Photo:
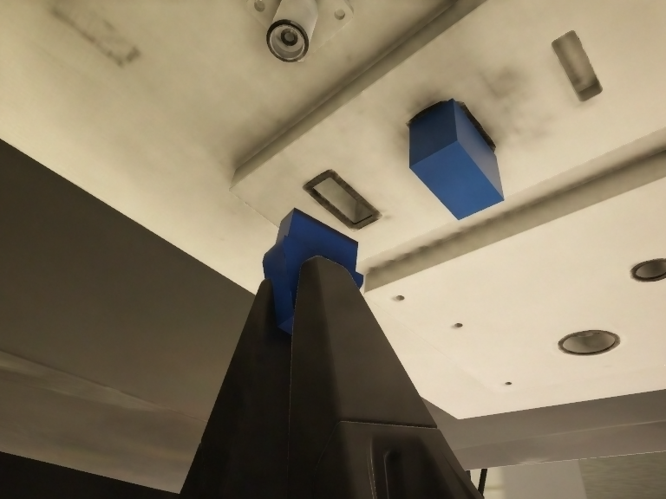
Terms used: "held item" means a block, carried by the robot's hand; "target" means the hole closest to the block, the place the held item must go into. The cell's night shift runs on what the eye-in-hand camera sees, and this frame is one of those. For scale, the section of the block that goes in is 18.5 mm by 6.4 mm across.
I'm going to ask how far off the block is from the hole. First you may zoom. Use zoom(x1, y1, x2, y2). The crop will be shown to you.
zoom(230, 40, 510, 320)
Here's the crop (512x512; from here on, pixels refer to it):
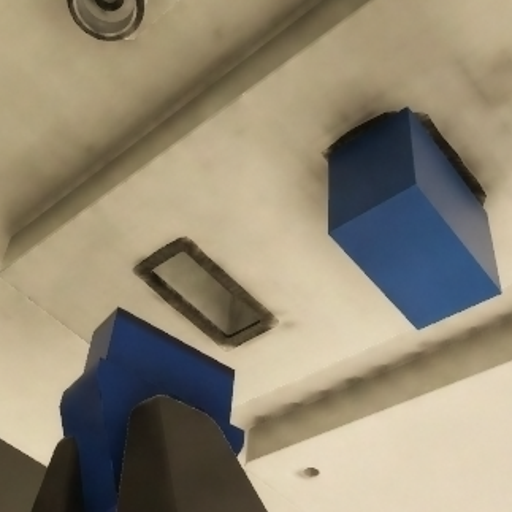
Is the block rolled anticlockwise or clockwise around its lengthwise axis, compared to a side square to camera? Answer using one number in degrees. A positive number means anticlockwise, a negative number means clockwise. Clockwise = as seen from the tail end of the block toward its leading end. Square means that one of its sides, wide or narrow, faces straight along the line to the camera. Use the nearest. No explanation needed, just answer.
-28
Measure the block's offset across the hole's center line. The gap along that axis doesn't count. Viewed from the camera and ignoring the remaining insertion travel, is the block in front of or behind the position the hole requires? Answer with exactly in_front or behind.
in_front
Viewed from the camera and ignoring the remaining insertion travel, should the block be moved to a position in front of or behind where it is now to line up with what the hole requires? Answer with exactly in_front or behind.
behind
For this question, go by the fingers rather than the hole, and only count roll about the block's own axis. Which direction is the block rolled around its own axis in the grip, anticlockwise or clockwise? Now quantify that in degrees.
anticlockwise, 13°
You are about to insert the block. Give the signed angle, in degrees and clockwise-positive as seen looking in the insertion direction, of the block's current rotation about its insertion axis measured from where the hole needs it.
-12°
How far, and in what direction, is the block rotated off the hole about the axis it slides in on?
12 degrees counterclockwise
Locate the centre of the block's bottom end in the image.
(165, 351)
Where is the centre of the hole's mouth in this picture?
(206, 297)
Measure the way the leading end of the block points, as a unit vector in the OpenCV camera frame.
[0.11, -0.79, 0.61]
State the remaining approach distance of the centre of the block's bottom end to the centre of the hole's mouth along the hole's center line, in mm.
23.3 mm
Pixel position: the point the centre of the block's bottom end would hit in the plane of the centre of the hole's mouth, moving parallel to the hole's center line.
(185, 234)
